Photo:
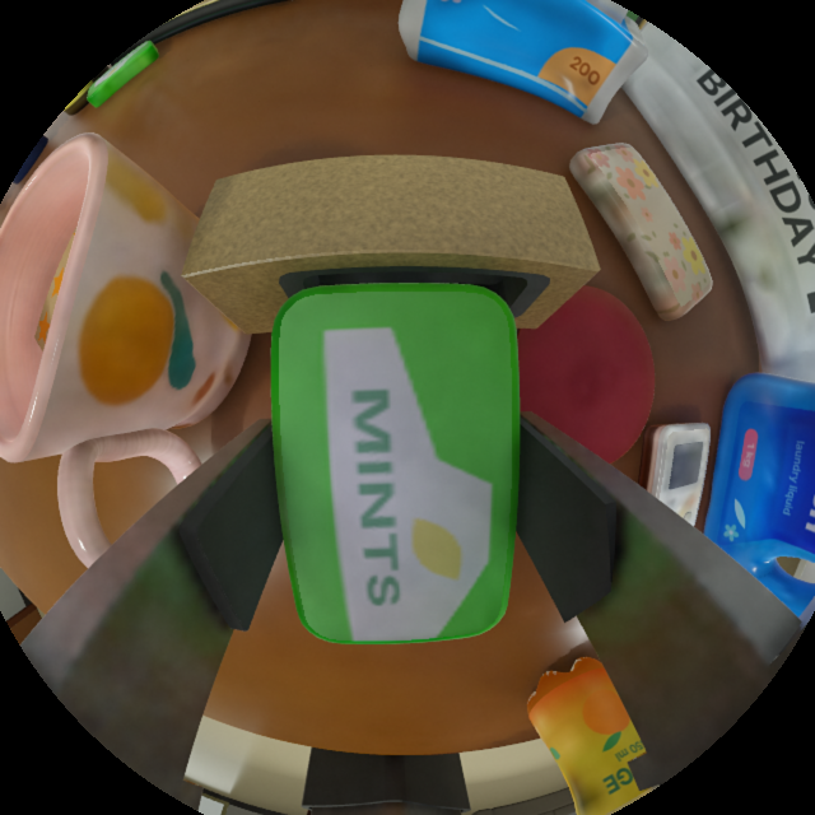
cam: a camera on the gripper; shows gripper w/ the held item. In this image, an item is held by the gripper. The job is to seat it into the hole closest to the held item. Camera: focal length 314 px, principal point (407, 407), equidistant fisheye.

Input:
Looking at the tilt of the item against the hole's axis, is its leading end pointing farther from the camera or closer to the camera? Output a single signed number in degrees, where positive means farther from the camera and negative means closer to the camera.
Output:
-10

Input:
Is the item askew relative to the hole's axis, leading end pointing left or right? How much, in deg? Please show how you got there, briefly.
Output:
Leading end at (393, 293)
50 mm back along its center line: (398, 509)
If it were straight, that would be at (399, 519)
The difference has a component of 1.9 px left
At about 4.55 px/mm, that's 1.9 / 4.55 = 0.4 mm
Its back end leans asin(0.4 / 50) = 0° that way
=> 0 degrees

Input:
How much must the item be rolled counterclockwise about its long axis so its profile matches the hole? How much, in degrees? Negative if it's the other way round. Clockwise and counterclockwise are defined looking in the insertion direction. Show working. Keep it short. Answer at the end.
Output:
Across its leading end, its midline runs from (303, 298) to (482, 295)
Matched to the hole, that would run from (304, 298) to (482, 295)
So it's rolled about 0°
=> 0

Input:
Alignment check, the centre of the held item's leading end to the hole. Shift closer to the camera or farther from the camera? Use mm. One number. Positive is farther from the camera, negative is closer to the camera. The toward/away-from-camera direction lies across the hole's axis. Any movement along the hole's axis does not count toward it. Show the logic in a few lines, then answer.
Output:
Leading end at (393, 293), hole at (416, 294)
Gap along the axis ≈ 3.0 mm
Pushed straight in, it lands at (393, 282)
Its miss has a component of 12.9 px closer to the camera
Scale that way ≈ 2.01 px/mm
Offset = 12.9 / 2.01 = 6.4 mm
=> 6.4

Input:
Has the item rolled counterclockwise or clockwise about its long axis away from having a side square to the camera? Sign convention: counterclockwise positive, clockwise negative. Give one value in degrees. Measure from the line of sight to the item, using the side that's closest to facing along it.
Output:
-1
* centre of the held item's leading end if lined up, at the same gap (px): (416, 305)
